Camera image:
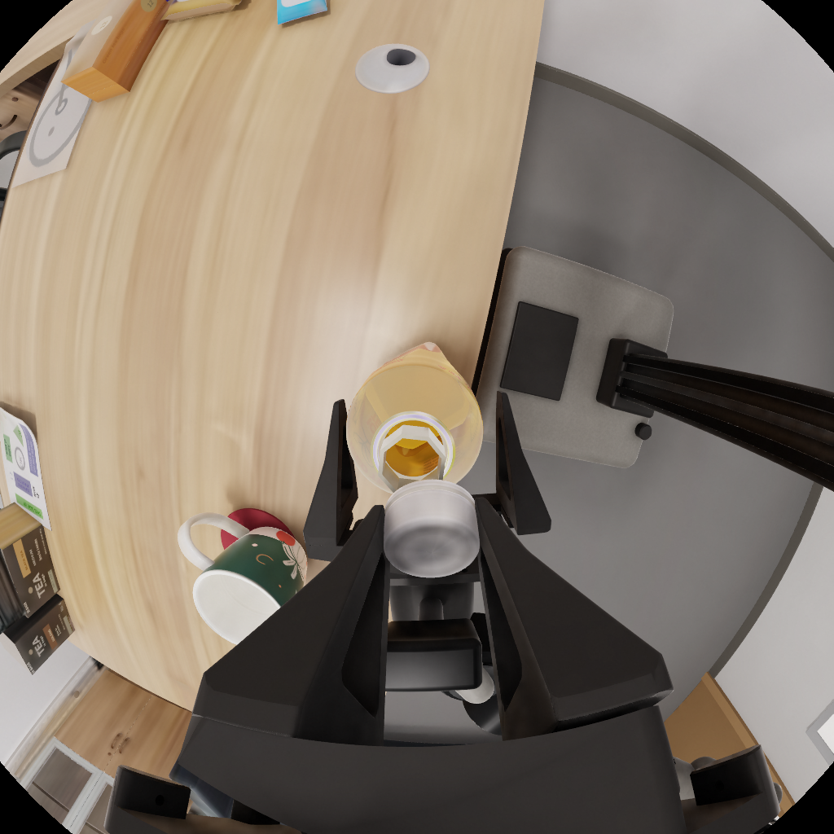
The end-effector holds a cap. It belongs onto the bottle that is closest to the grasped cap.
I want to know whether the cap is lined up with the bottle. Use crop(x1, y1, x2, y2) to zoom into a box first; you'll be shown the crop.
crop(340, 390, 540, 590)
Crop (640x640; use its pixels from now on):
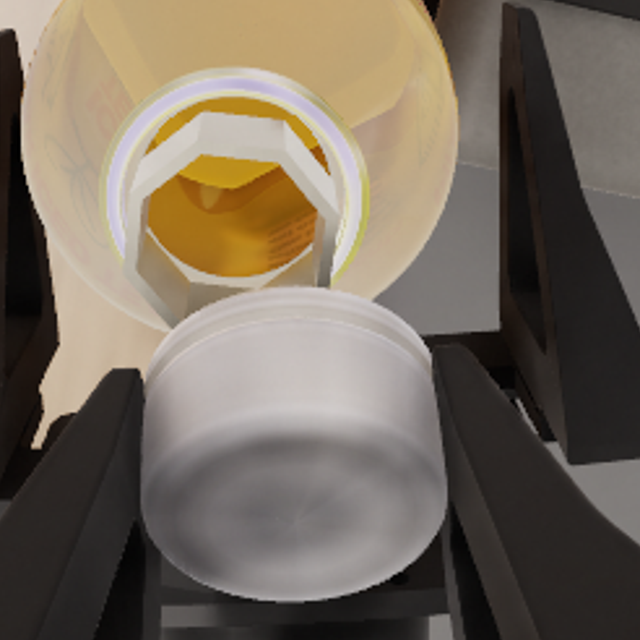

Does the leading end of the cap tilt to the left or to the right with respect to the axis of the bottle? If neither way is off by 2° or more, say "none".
none

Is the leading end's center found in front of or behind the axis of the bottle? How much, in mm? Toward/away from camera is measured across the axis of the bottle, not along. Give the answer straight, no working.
Behind, 12.3 mm

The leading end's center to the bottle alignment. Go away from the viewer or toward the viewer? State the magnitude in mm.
Toward, 12.3 mm

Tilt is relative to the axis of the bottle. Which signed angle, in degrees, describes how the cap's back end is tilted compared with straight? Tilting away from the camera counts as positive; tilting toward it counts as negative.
+18°

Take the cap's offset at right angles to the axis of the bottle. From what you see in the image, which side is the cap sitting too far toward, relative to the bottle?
The right

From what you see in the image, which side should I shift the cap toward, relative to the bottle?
The left

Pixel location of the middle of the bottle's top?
(229, 246)

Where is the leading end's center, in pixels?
(290, 398)

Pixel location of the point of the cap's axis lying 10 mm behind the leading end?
(293, 472)

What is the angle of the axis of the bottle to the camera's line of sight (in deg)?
21°

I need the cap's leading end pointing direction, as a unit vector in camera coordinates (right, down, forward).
[0.00, -0.51, 0.86]

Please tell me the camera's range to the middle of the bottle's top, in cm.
12.7 cm

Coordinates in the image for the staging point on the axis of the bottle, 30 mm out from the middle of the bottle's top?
(219, 373)

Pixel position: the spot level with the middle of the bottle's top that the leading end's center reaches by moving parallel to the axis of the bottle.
(289, 351)

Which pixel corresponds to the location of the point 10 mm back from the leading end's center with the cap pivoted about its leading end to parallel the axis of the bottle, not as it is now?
(292, 447)
